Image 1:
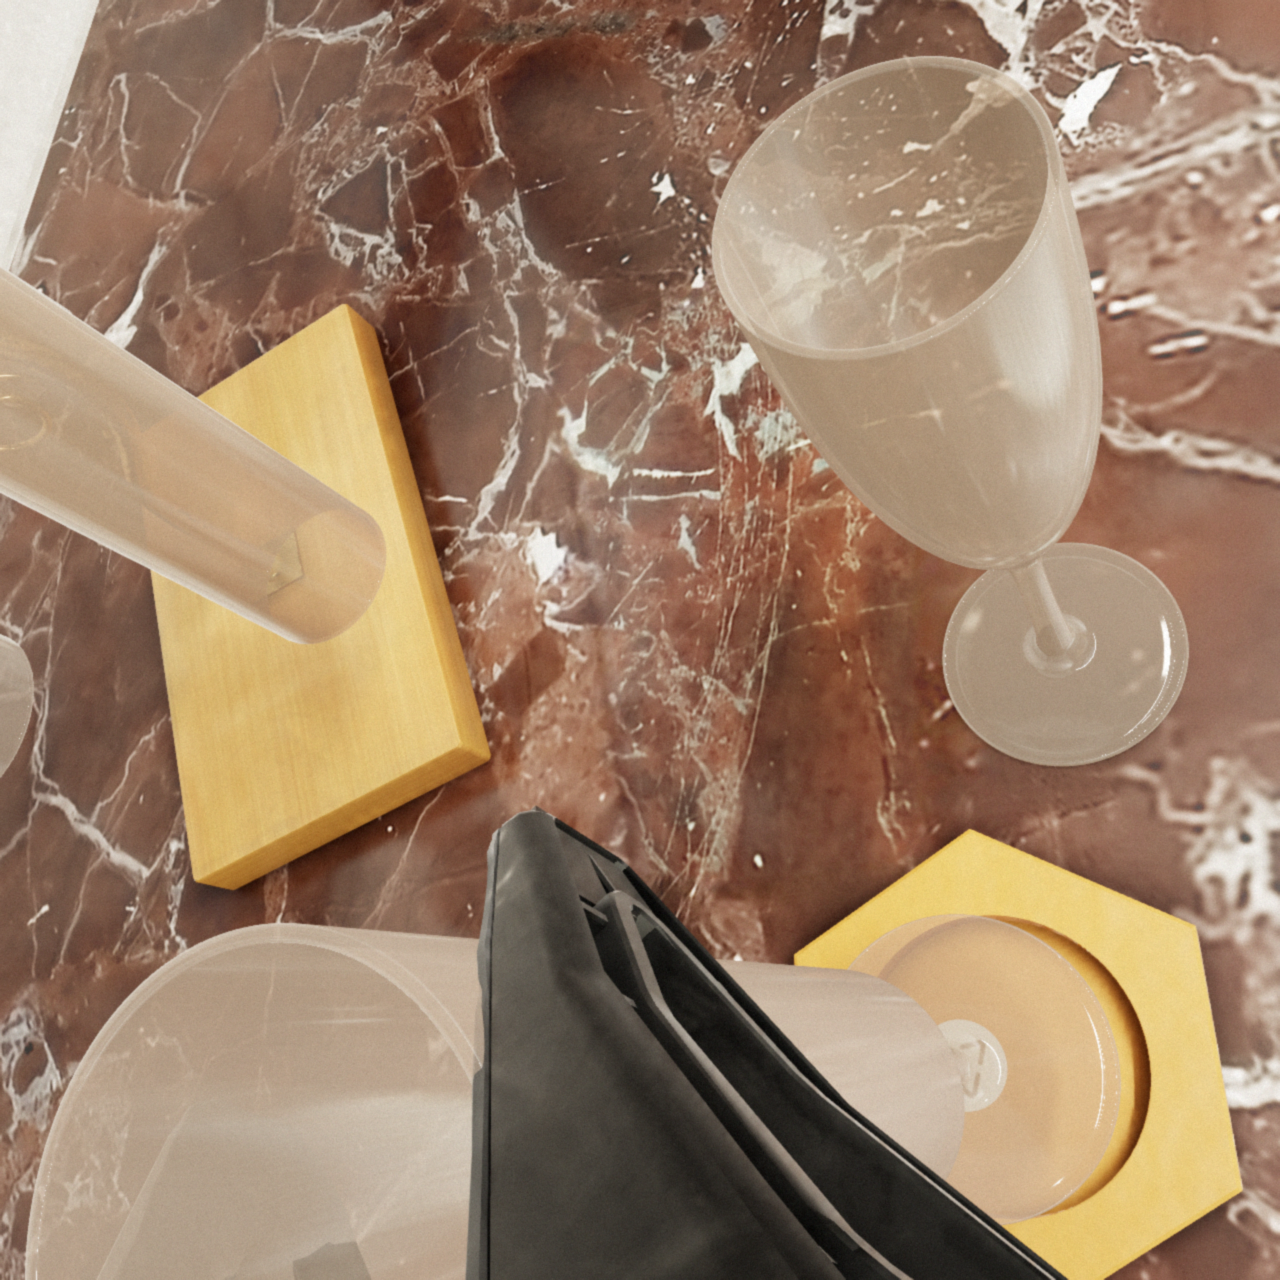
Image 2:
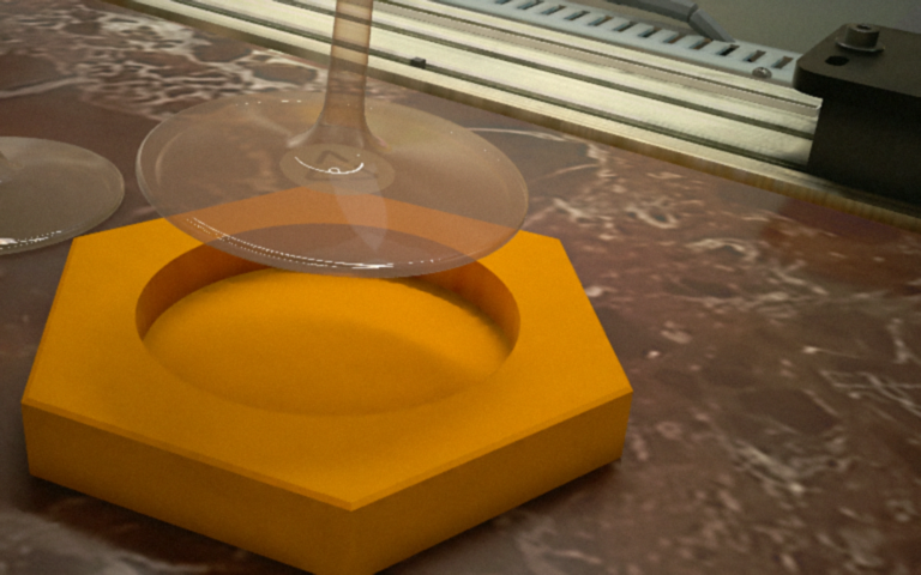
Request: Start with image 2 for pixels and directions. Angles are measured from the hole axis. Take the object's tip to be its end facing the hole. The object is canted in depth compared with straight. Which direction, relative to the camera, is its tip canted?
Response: Away from the camera
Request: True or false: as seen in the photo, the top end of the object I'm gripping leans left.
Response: False
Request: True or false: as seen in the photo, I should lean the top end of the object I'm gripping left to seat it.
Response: True
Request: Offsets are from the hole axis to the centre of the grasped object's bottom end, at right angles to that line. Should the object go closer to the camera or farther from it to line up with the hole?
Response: Farther
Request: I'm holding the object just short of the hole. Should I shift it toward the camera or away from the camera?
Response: I should shift it away from the camera.
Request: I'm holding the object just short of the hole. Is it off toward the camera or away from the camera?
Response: It's off toward the camera.
